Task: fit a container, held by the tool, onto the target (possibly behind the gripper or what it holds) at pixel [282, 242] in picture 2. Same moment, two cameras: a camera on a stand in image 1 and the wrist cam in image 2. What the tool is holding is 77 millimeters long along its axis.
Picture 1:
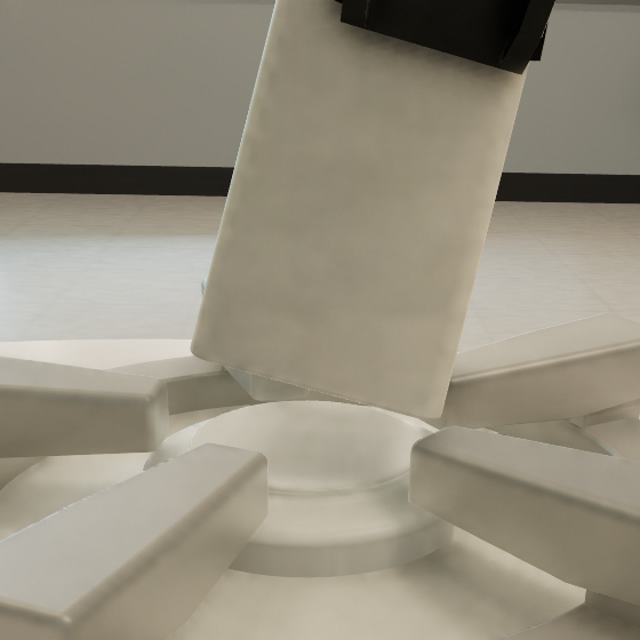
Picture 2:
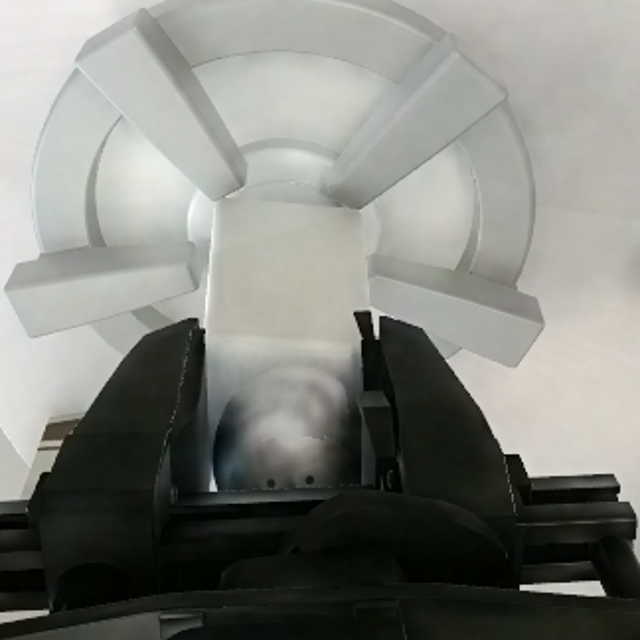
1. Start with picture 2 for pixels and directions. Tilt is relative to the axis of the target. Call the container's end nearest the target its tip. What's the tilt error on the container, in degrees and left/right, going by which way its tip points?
2° left
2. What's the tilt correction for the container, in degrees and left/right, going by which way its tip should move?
2° right
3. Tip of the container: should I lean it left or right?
Right.
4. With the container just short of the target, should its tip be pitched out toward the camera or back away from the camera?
Out toward the camera
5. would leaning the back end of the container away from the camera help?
yes
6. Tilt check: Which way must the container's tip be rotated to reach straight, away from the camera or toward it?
The tip must be rotated 13° toward the camera.
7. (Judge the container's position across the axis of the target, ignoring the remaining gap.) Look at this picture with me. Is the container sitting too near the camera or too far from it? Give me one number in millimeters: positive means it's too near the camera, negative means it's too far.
+3.2 mm
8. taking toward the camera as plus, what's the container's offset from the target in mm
+3.2 mm
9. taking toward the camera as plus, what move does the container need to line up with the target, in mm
-3.2 mm
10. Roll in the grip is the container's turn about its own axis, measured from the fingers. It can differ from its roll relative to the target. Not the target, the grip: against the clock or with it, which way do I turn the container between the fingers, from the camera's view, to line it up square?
against
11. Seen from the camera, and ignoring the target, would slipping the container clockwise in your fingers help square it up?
No
